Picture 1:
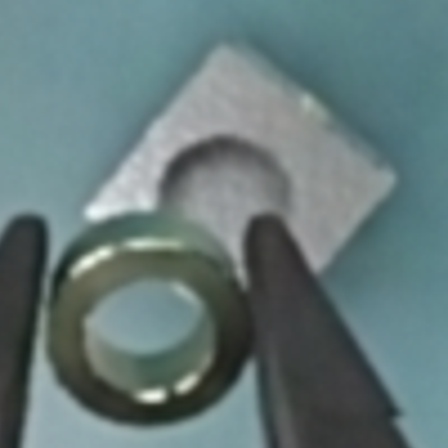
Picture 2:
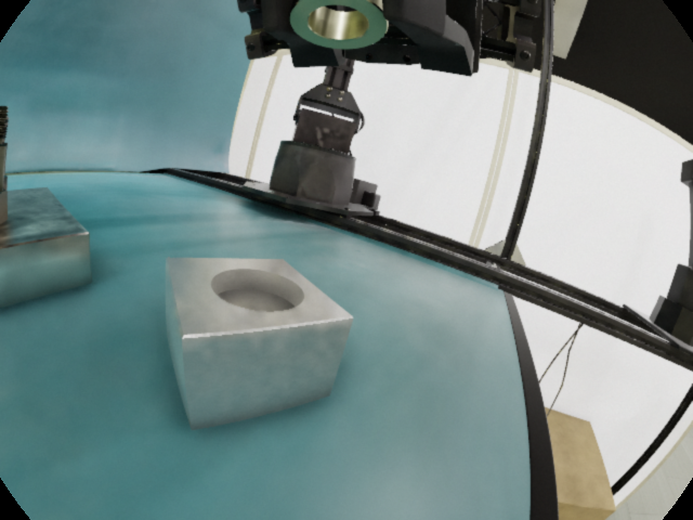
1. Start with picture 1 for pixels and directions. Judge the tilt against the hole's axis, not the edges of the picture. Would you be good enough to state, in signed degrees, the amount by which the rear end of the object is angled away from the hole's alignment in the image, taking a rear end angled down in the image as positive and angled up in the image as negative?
+6°
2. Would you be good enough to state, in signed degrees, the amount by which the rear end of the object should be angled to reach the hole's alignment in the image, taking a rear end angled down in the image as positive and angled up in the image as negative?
-6°
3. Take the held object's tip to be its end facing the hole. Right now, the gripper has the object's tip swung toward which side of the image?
Left
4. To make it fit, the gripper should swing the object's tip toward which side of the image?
Right
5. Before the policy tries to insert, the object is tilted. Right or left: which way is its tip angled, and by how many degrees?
Left, 10 degrees
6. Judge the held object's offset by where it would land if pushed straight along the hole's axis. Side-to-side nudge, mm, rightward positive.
6 mm
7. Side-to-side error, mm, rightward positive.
-6 mm
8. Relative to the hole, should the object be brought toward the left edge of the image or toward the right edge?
It should be brought toward the right edge.
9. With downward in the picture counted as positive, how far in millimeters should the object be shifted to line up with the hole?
+4 mm
